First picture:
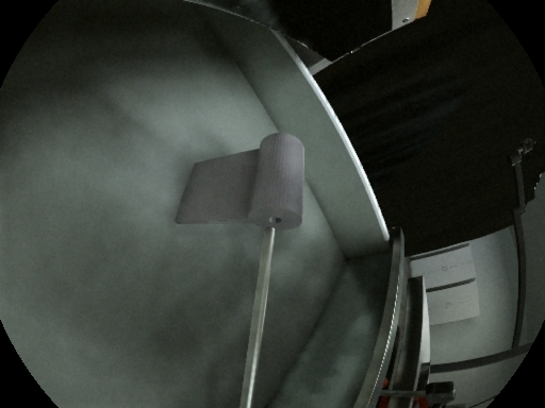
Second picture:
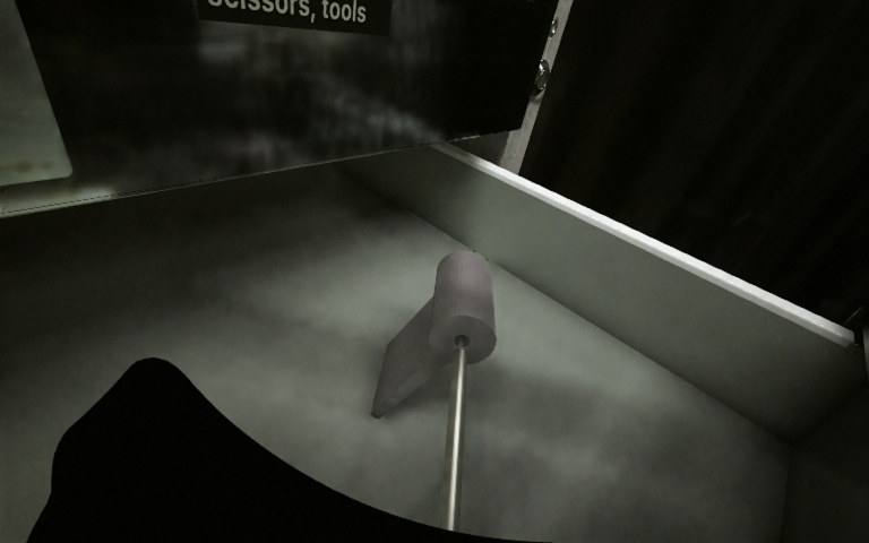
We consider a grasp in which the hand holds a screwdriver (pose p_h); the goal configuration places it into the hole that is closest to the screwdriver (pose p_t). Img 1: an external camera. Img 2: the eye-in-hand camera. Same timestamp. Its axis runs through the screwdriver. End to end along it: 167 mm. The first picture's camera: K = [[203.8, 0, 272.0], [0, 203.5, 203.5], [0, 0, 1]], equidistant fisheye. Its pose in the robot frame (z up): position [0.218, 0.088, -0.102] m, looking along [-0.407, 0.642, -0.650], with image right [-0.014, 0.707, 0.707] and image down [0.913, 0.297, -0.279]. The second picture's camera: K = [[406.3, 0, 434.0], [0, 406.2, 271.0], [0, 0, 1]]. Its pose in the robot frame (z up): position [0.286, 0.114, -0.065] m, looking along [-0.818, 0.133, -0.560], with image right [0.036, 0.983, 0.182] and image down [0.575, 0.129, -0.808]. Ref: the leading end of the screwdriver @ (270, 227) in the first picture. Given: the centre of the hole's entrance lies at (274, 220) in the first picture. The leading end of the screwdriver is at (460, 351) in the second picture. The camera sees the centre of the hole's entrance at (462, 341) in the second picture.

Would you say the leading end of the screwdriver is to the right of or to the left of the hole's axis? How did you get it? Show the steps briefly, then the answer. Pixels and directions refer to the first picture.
Leading end at (270, 227), hole at (274, 220)
Gap along the axis ≈ 2.8 mm
Pushed straight in, it lands at (271, 221)
Its miss has a component of 3.2 px to the left
Scale that way ≈ 2.47 px/mm
Offset = 3.2 / 2.47 = 1.3 mm
Answer: Left
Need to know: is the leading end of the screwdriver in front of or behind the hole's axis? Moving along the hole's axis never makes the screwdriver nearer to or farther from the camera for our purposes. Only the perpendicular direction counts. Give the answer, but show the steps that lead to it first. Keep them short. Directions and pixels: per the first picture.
The first picture: leading end at (270, 227), hole at (274, 220)
The second picture: leading end at (460, 351), hole at (462, 341)
Let g be the gap along the axis, d the offset away from the first picture's camera, and s the offset to the right in the first picture
s ≈ -1.3 mm
In the first picture it looks 3.2 mm out along the axis: 0.91 g + 0.41 d = 3.2
In the second picture it looks -0.3 mm across the axis (right is positive): 0.53 d + 0.85 s = -0.3
Solving: g = 2.8 mm, d = 1.5 mm
Answer: Behind
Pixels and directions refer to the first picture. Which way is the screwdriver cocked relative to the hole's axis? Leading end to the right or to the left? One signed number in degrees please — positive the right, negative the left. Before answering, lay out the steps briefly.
Leading end at (270, 227)
50 mm back along its center line: (254, 354)
If it were straight, that would be at (257, 355)
The difference has a component of 3.2 px to the left
At about 2.85 px/mm, that's 3.2 / 2.85 = 1.1 mm
Its rear end leans asin(1.1 / 50) = 1° that way, so its leading end points to the right
Answer: 1
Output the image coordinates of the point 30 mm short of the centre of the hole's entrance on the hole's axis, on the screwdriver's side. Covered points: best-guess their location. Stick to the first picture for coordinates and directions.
(267, 295)
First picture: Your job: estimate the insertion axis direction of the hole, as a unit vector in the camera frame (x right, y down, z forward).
[0.09, -0.87, 0.48]
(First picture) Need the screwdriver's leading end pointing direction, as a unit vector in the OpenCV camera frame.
[0.12, -0.87, 0.48]
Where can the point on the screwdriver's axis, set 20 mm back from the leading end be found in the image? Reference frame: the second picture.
(457, 403)
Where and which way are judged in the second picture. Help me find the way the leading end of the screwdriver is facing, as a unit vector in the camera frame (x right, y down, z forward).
[0.10, -0.57, 0.82]
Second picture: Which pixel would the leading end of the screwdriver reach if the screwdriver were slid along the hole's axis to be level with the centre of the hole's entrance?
(461, 345)
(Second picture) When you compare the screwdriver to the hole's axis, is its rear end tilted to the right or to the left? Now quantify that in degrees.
1° left
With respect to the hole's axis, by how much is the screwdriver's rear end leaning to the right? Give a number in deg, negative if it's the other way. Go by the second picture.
-1
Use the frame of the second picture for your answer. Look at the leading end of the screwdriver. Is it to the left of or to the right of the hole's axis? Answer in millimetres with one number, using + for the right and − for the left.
-0.3
